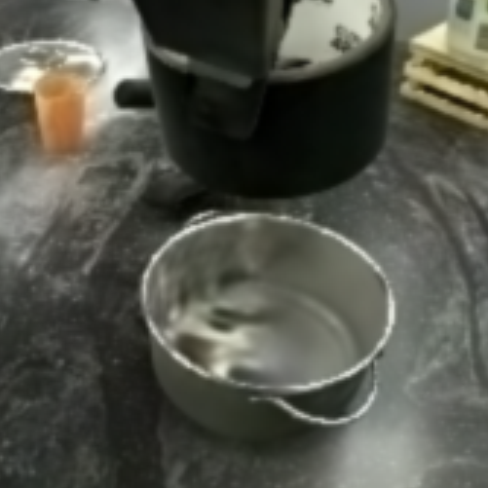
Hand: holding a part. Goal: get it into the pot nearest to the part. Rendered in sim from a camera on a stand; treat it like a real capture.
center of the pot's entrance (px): (269, 290)
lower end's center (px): (275, 115)
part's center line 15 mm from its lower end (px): (273, 84)
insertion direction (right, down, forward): [-0.06, 0.90, 0.43]
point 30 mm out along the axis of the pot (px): (276, 243)
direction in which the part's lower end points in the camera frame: [0.09, 0.80, 0.59]
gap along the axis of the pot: 101.0 mm
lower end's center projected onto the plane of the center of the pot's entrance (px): (251, 305)

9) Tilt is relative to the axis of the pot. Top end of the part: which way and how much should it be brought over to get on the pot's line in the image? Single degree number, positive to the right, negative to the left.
7°

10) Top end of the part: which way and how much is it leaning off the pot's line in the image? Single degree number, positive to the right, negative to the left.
-7°

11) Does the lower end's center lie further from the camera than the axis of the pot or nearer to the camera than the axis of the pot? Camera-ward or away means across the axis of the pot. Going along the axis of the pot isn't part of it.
nearer

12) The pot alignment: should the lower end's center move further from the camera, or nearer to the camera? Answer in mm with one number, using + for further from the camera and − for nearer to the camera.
+11.9

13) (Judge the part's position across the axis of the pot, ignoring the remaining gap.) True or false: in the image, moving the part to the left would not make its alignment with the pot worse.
False

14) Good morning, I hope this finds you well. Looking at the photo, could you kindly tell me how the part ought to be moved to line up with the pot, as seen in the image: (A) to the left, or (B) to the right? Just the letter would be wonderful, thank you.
B

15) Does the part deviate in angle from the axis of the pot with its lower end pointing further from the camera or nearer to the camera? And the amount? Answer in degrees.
12° further

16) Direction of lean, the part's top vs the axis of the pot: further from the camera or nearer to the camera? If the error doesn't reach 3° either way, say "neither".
nearer
